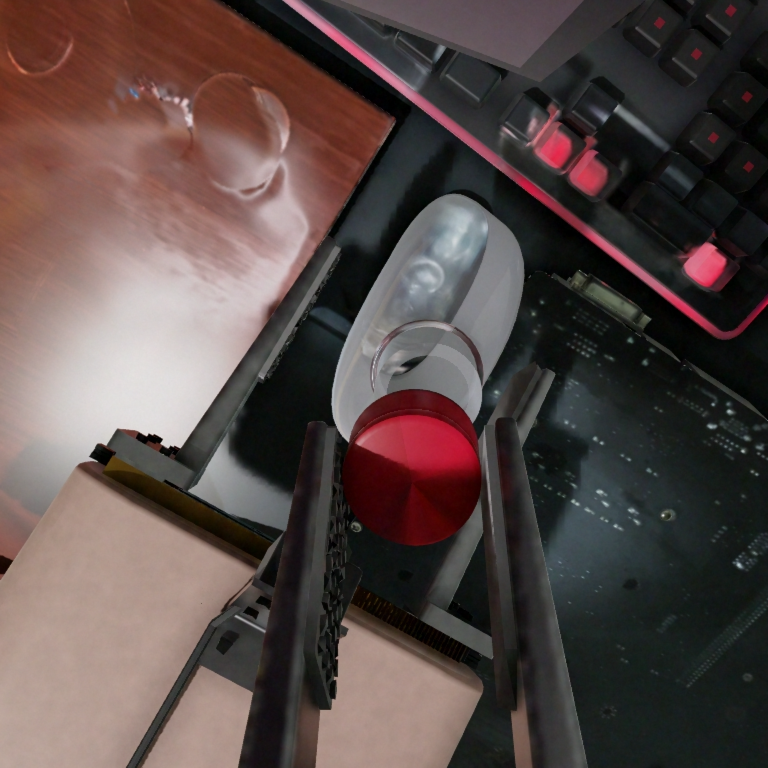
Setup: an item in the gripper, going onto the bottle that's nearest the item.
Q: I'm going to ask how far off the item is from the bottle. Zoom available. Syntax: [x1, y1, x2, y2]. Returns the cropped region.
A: [280, 270, 660, 650]
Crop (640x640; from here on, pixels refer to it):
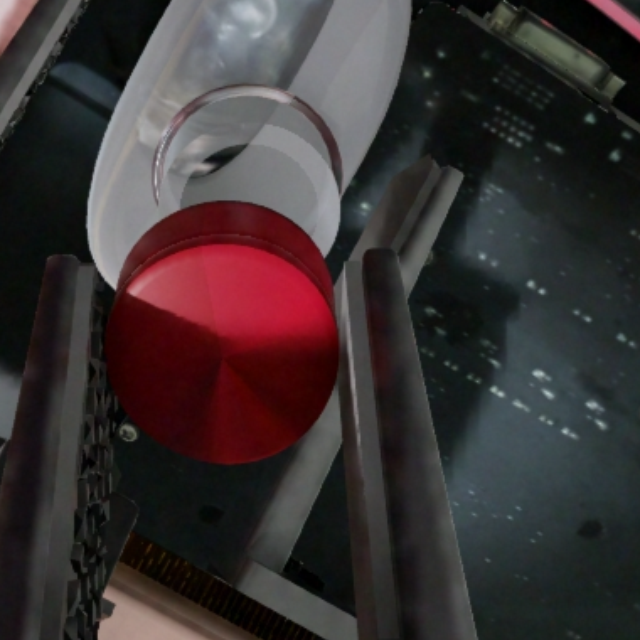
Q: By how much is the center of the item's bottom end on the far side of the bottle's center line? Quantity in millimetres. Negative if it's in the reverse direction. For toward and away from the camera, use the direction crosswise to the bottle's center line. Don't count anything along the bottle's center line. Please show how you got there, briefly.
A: Leading end at [226, 306], bottle at [248, 211]
Gap along the axis ≈ 3.3 mm
Pushed straight on, it lands at [226, 297]
Its miss has a component of 86.2 px farther from the camera
Scale that way ≈ 6.83 px/mm
Offset = 86.2 / 6.83 = 12.6 mm
=> 12.6
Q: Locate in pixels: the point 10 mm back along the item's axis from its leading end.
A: [224, 334]
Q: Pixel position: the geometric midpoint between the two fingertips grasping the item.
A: [223, 319]
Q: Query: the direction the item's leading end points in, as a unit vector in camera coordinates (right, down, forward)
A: [0.06, -0.27, 0.96]
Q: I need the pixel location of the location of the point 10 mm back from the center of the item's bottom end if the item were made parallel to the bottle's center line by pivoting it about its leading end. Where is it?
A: [225, 334]
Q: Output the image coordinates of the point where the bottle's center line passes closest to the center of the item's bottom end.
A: [249, 218]
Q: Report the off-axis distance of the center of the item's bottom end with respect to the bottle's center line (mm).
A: 13.1
